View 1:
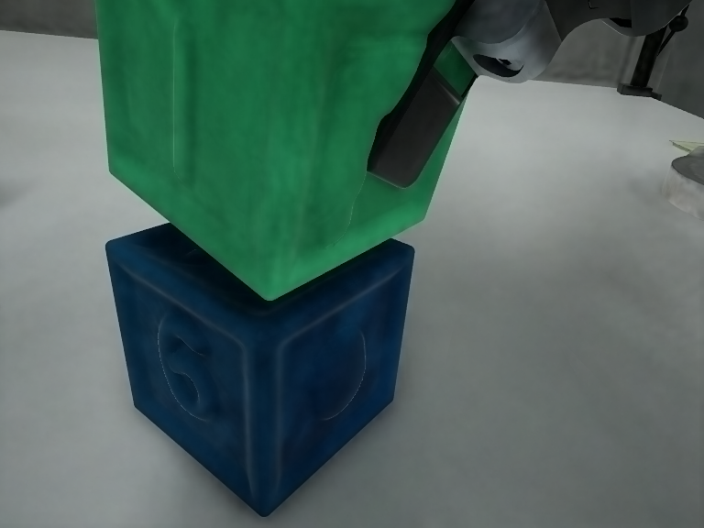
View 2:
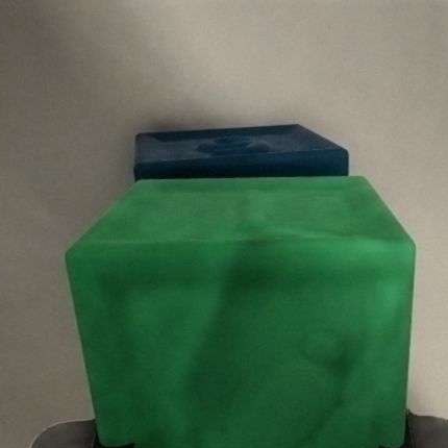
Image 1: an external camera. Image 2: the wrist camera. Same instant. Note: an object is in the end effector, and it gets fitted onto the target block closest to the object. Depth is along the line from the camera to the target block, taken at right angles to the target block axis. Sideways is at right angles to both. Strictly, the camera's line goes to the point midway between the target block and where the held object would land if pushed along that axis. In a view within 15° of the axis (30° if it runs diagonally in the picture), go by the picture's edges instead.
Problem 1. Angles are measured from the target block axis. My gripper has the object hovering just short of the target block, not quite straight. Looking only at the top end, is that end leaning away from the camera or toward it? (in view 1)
Toward the camera.

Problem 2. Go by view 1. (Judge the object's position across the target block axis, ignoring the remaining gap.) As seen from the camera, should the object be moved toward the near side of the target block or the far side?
near

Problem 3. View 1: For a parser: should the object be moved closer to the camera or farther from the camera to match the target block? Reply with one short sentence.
It should be moved closer to the camera.

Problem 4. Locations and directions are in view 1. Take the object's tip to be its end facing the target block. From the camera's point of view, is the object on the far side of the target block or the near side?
The far side

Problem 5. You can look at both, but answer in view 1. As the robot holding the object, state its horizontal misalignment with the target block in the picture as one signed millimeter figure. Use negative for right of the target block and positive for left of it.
-2.1 mm

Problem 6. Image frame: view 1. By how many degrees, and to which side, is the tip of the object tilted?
7° to the left

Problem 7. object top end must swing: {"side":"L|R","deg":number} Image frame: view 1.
{"side":"L","deg":7}

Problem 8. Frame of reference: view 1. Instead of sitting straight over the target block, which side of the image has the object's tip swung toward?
Left
